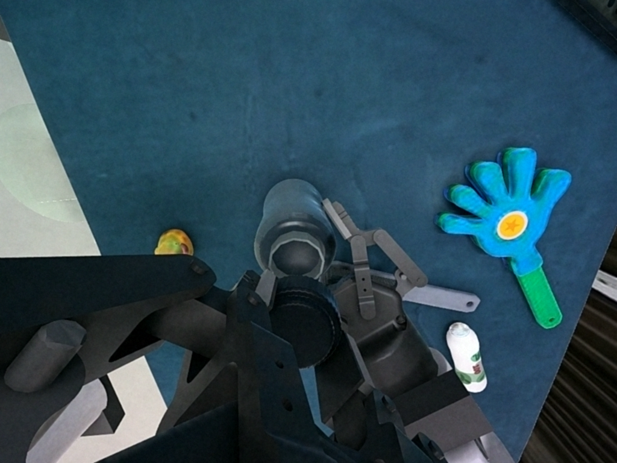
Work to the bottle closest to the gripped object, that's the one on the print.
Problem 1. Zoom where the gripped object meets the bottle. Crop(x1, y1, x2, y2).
crop(190, 190, 380, 380)
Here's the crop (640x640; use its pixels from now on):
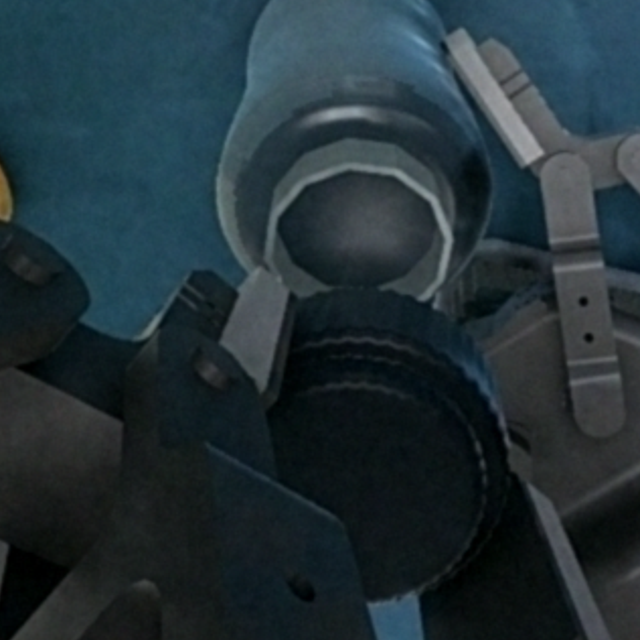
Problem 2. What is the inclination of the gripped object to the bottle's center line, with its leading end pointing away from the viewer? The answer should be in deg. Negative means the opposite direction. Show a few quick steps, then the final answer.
If it were straight, the gripped object would be seen about 39° from end-on
It's seen about 30° from end-on
Its tail end leans 39 - 30 = 9° toward the viewer, so its leading end points away from the viewer
Final answer: 9
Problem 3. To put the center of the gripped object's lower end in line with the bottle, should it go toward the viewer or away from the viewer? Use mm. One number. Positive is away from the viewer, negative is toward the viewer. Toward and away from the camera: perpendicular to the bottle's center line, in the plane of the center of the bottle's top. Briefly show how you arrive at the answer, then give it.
Leading end at (361,414), bottle at (358,248)
Gap along the axis ≈ 40.9 mm
Pushed straight on, it lands at (357,273)
Its miss has a component of 24.6 px away from the viewer
Scale that way ≈ 4.6 px/mm
Offset = 24.6 / 4.6 = 5.3 mm
Final answer: -5.3
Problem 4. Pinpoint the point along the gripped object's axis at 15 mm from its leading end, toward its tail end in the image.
(354,473)
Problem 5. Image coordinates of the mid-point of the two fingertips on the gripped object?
(359,450)
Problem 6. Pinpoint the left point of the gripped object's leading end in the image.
(223,414)
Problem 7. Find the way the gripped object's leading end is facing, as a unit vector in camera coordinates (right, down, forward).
[0.03, -0.22, 0.98]
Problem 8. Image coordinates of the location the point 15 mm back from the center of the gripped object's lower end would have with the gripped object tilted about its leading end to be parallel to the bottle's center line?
(363,489)
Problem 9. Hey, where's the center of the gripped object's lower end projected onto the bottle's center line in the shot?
(361,385)
